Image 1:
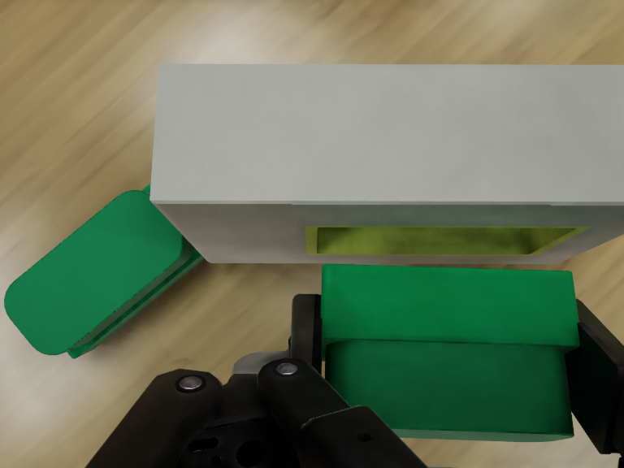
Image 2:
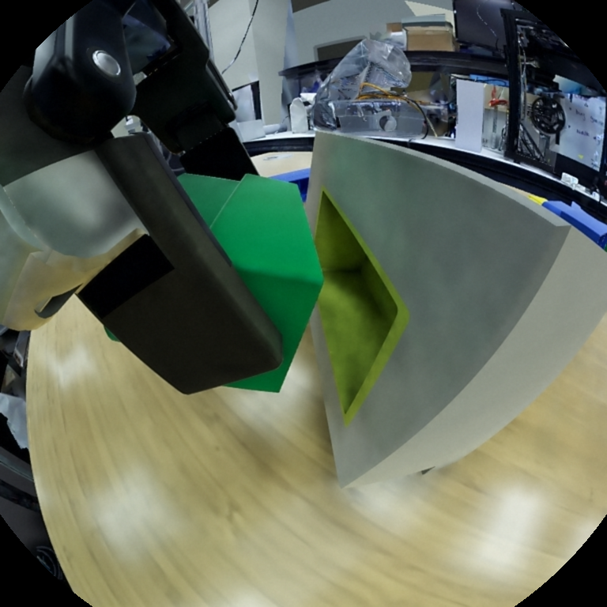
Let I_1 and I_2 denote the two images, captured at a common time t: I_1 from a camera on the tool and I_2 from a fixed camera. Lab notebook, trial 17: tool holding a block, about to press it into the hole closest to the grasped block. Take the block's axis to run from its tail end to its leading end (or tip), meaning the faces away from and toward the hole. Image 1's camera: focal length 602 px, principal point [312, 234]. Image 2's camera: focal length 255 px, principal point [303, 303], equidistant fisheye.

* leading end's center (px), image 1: [436, 285]
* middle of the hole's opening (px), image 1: [434, 242]
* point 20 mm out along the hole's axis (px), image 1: [437, 312]
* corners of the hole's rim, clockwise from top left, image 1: [317, 227], [577, 228], [529, 254], [316, 253]
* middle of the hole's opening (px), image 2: [333, 279]
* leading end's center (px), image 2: [289, 262]
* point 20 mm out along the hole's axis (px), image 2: [264, 277]
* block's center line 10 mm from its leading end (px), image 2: [253, 255]
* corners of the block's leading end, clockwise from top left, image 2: [297, 183], [325, 281], [278, 394], [277, 256]
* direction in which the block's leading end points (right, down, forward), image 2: [0.96, 0.16, 0.24]
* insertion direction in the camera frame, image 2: [0.99, 0.02, 0.16]
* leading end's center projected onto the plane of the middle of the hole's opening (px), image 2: [335, 264]
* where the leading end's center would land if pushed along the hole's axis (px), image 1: [433, 238]
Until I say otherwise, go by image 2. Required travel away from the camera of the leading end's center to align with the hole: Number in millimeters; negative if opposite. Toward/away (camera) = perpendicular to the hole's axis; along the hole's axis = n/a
2
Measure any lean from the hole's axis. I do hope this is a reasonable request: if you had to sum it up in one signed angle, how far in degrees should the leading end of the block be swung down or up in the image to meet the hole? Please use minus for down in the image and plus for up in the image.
+8.9°
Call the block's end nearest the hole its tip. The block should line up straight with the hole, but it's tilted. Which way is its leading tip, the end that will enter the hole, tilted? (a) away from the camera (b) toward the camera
a
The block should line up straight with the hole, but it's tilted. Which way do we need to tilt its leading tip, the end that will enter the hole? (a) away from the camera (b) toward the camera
b
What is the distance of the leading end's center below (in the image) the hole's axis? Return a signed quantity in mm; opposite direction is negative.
-4
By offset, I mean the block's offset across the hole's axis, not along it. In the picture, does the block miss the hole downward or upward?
It misses upward in the picture.
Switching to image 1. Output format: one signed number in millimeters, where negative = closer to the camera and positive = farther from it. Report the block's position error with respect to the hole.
-5
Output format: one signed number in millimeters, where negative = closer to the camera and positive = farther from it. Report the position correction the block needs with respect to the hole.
5
